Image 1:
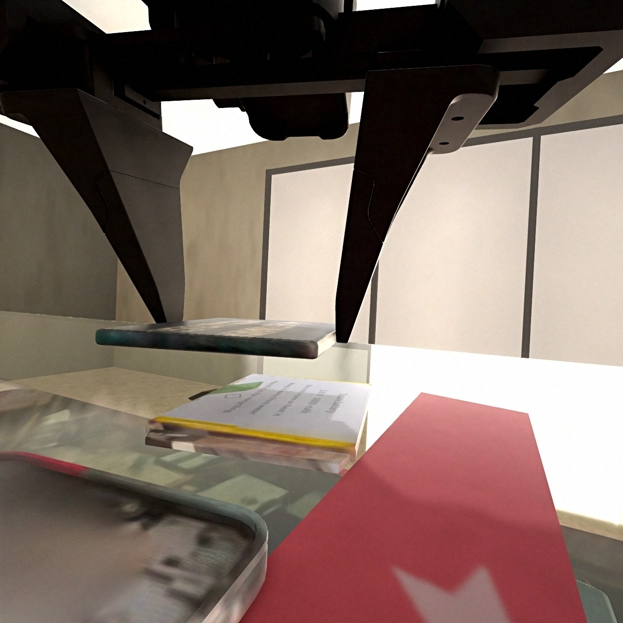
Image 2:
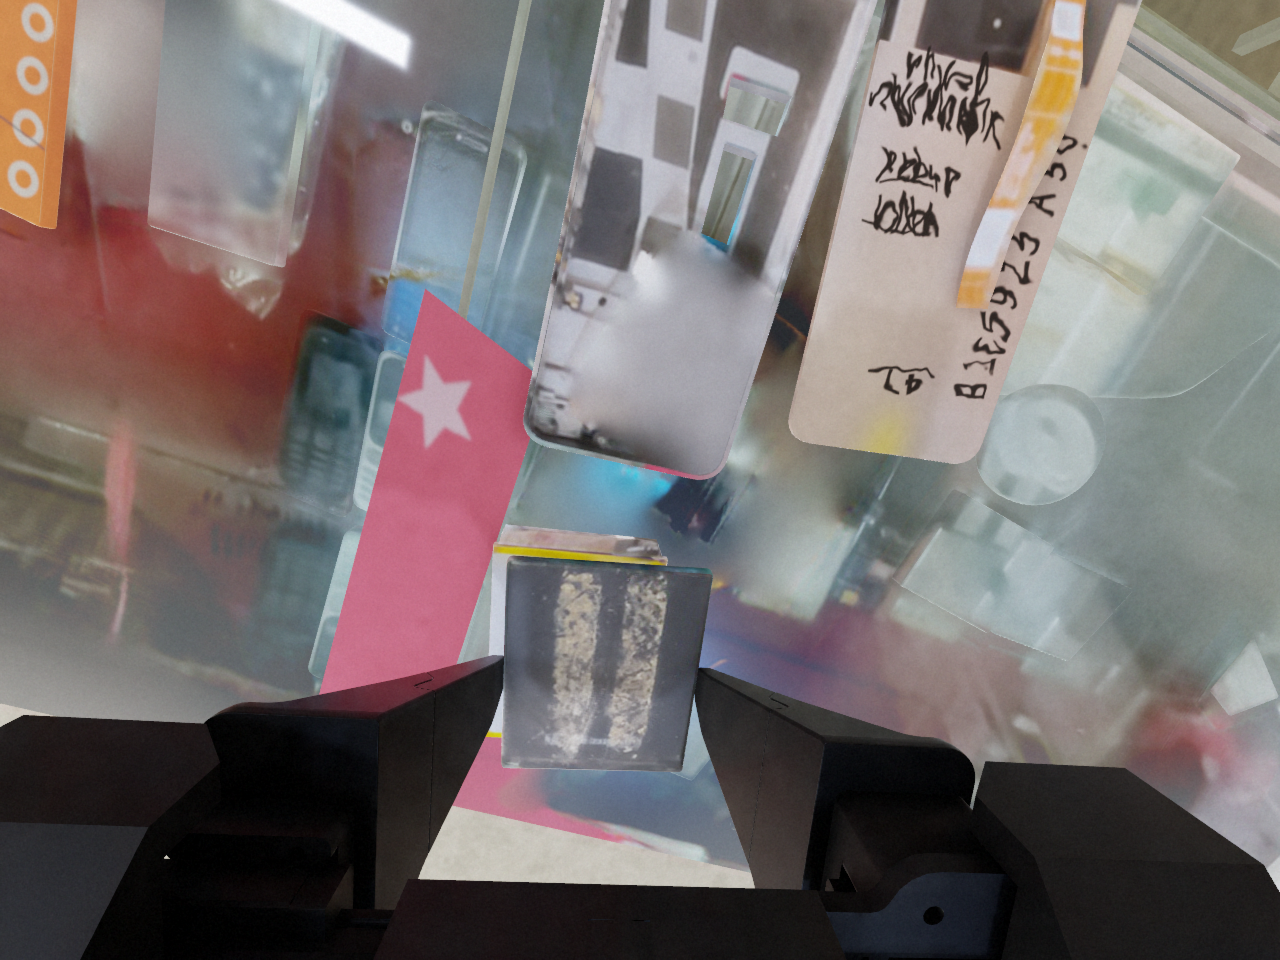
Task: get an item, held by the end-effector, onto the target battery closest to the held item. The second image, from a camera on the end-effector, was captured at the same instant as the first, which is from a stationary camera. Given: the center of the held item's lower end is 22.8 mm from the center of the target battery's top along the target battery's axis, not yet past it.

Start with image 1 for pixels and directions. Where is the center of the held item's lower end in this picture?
[251, 338]

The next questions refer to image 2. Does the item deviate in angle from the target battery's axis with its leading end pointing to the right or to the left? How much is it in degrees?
0 degrees

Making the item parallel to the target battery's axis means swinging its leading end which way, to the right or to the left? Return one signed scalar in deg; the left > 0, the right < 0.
0

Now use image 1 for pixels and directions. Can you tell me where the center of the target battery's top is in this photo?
[287, 397]

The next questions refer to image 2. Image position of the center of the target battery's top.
[571, 653]

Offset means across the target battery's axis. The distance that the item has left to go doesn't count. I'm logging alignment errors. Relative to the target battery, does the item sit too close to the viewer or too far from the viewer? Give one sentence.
It sits too close to the viewer.

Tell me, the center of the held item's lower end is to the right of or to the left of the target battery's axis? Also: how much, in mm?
11 mm right

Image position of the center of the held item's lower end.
[602, 667]

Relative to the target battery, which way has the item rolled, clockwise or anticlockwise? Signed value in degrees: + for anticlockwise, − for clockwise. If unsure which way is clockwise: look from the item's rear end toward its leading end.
+1

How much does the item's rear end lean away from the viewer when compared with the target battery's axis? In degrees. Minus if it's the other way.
-1

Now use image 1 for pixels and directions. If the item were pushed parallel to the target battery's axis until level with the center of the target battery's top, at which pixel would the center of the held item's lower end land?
[248, 403]

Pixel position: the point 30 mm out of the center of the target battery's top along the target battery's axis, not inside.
[290, 318]

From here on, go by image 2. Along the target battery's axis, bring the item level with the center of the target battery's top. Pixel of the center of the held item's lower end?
[602, 625]

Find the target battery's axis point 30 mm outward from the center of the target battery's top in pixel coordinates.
[564, 716]
